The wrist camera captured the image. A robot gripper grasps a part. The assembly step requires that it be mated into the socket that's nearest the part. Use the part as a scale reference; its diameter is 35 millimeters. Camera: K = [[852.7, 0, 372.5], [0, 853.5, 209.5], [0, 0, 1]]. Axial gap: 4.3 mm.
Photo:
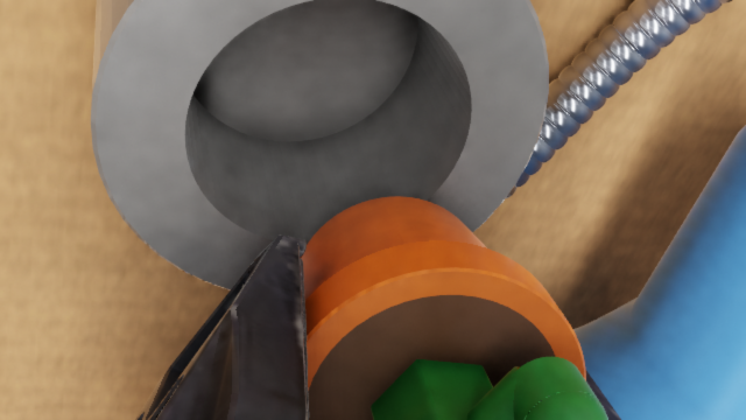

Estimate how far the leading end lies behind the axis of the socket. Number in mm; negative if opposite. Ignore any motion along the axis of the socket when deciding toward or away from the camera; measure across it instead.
24.5
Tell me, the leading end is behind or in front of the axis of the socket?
behind
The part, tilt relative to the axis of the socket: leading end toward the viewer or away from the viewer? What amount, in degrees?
15° away
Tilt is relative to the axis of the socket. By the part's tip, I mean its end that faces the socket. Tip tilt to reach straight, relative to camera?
15° toward the camera.
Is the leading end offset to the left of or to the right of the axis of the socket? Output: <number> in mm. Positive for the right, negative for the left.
0.4
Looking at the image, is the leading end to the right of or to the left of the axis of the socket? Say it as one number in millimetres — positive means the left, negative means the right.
-0.4
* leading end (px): (389, 284)
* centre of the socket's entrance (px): (333, 133)
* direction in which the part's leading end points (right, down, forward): [-0.16, -0.40, 0.90]
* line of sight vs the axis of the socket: 35°
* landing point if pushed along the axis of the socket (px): (382, 264)
